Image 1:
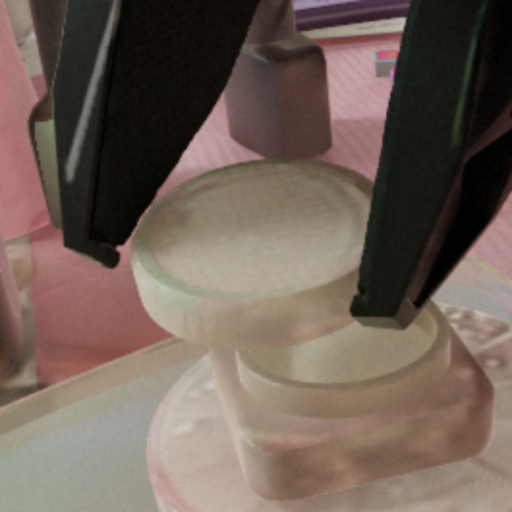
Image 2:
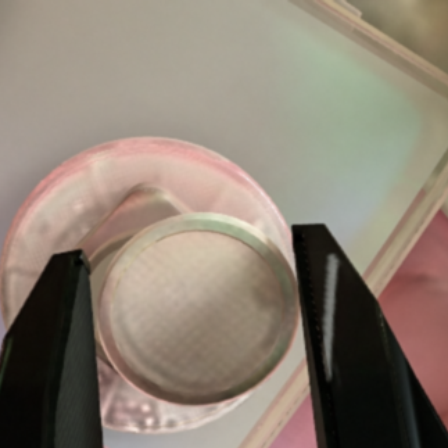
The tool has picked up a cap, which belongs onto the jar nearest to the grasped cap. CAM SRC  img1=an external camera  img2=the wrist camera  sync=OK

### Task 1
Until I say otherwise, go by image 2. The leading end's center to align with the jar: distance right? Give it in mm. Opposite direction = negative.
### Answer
-8

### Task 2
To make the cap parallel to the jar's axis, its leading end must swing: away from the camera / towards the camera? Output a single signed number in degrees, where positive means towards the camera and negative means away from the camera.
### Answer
+8.4

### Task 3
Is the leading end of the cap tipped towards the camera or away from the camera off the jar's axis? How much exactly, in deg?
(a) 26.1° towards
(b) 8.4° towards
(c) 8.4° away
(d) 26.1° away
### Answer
c

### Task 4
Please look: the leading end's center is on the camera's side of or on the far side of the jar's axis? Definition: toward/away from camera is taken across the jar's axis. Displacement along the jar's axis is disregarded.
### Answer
camera's side

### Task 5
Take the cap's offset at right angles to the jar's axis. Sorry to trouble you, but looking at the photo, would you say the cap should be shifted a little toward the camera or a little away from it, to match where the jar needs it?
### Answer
away

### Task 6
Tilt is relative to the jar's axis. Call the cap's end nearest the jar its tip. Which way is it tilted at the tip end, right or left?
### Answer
right

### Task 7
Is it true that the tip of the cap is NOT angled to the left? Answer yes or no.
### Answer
yes
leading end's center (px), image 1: (268, 266)
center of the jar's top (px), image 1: (341, 332)
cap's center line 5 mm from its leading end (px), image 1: (263, 232)
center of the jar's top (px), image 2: (149, 302)
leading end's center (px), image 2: (198, 306)
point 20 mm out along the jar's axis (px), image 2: (148, 344)
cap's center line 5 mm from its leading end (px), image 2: (197, 312)
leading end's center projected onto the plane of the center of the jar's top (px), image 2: (196, 290)
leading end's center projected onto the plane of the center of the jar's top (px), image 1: (277, 328)
